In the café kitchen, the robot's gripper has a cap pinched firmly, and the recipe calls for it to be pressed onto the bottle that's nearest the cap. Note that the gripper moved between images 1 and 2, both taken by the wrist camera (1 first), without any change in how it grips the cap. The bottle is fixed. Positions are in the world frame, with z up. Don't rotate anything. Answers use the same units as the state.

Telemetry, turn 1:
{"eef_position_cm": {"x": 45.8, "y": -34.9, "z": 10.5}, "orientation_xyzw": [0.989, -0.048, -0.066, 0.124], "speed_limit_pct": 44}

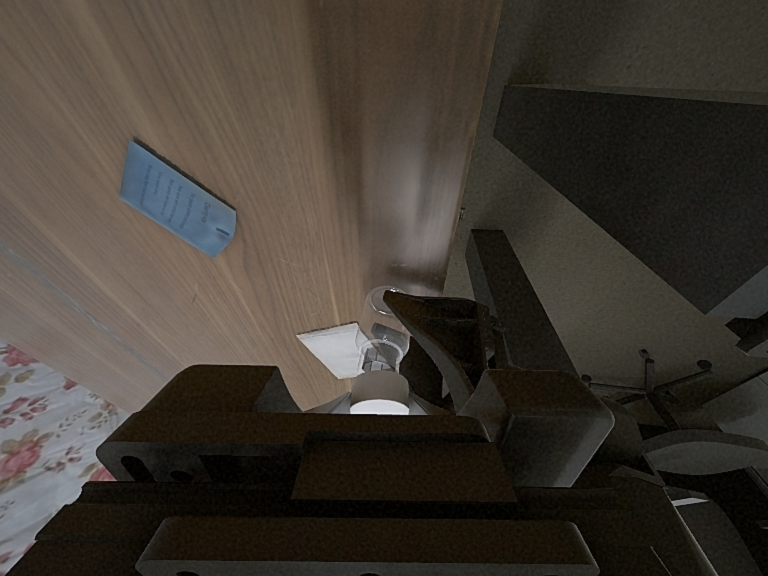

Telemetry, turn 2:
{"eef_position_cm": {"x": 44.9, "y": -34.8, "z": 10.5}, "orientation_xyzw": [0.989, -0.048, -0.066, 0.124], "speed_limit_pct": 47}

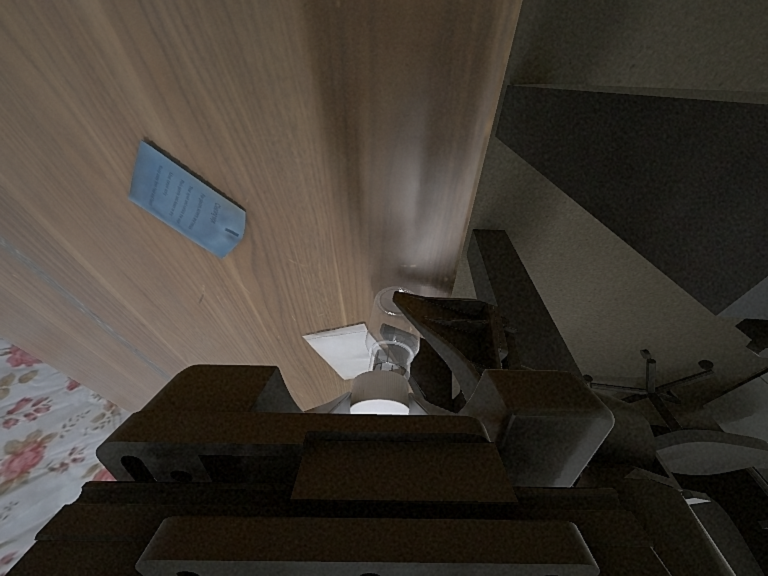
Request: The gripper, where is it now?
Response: {"x": 44.9, "y": -34.8, "z": 10.5}
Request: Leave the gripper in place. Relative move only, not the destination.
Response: {"x": 0.0, "y": 0.0, "z": 0.0}
